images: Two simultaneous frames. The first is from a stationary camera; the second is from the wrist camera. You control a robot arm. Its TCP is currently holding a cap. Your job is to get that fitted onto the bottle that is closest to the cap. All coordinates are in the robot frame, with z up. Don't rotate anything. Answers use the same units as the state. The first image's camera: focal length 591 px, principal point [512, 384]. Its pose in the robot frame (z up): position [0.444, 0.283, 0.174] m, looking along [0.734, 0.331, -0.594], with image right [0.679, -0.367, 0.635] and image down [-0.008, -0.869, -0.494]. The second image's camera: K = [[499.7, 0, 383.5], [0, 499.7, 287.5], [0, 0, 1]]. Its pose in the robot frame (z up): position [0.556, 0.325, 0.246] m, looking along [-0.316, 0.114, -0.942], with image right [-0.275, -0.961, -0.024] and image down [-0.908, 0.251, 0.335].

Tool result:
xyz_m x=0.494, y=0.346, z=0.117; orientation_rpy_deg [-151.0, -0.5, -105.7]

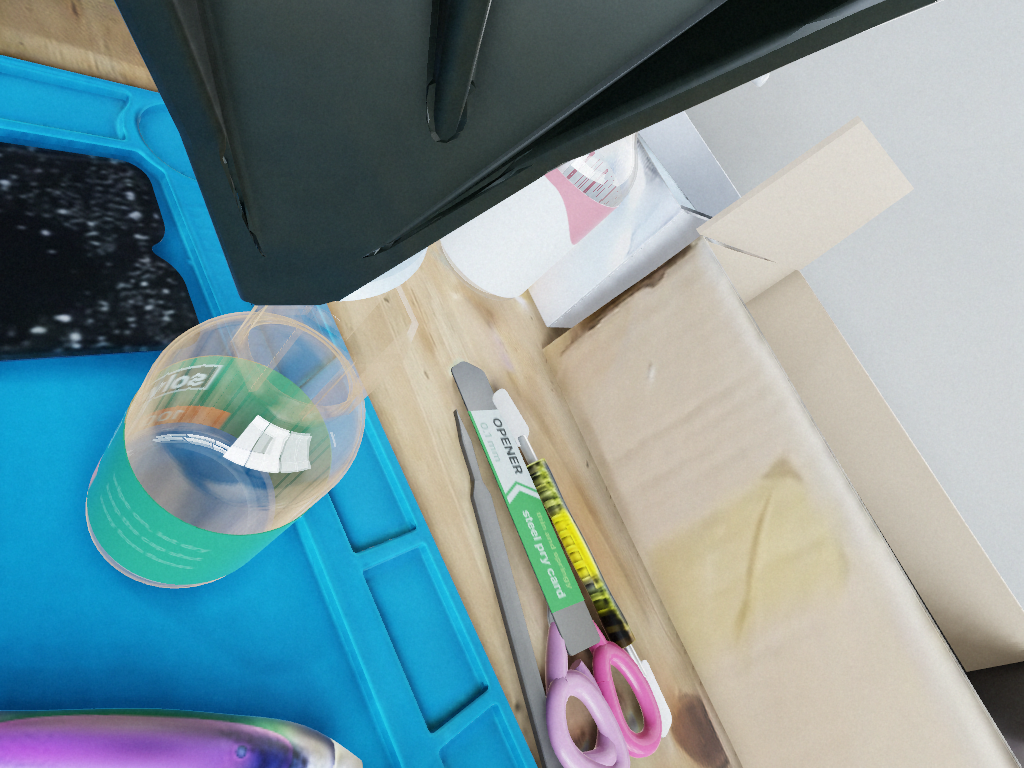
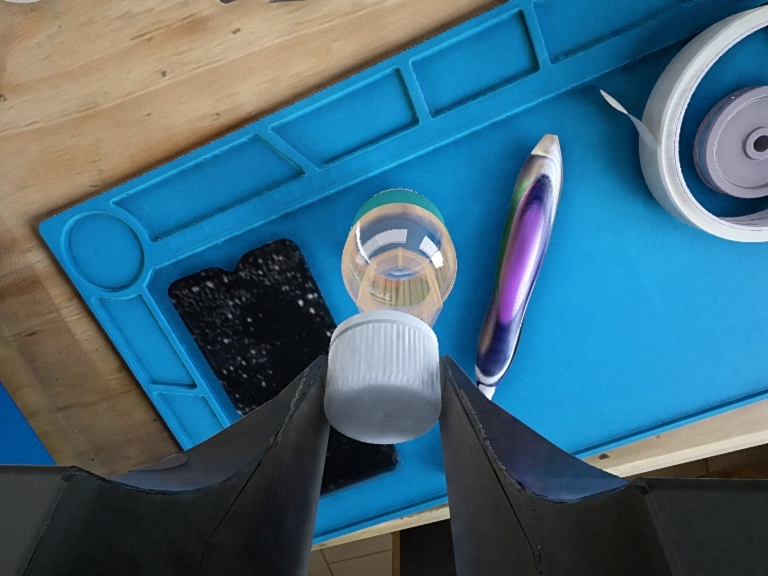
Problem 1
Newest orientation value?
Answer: [-151.0, -0.5, -105.7]

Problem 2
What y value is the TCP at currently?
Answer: 0.346 m
